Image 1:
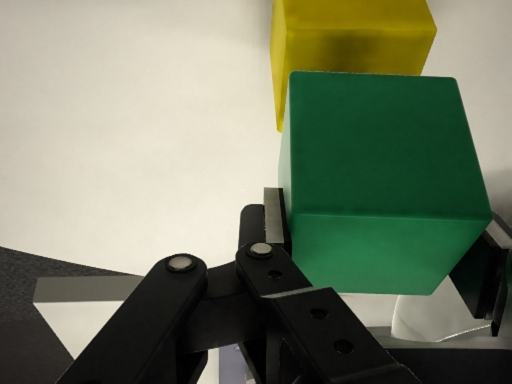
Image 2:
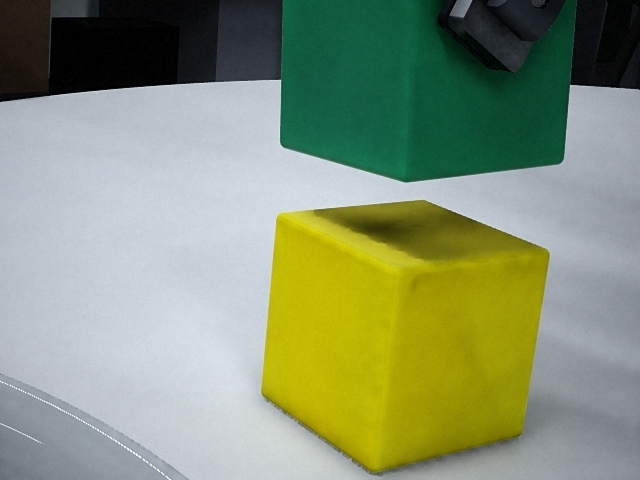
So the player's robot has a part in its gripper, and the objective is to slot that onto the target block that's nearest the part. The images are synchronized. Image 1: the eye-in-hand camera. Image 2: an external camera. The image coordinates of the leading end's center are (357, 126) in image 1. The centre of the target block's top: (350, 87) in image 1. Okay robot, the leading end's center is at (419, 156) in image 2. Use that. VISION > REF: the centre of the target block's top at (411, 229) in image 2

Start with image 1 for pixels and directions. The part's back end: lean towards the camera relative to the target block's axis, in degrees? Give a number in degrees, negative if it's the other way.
0

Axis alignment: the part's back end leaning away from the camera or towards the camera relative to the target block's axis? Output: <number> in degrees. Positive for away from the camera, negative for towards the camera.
0

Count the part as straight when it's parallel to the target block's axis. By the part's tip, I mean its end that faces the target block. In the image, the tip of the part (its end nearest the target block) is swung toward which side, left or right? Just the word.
right

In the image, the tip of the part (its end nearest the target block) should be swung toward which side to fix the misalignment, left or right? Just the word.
left

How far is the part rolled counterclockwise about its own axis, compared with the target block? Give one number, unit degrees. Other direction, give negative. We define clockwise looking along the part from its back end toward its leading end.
0
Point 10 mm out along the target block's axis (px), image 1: (354, 108)
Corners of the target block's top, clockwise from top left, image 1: (286, 29), (440, 29), (400, 133), (276, 135)
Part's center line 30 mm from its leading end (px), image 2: (425, 31)
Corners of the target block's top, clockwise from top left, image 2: (273, 211), (424, 197), (554, 249), (396, 270)
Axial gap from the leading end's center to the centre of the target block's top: 18 mm
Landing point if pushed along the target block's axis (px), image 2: (410, 229)
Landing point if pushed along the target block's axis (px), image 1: (348, 88)

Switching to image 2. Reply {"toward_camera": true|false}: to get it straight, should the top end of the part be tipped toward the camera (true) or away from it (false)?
{"toward_camera": true}

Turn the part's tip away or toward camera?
away

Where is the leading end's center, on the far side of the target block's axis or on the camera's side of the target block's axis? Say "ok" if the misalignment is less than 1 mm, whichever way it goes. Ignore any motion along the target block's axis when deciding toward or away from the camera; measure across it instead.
ok

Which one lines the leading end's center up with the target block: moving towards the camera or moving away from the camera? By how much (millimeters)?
0 mm
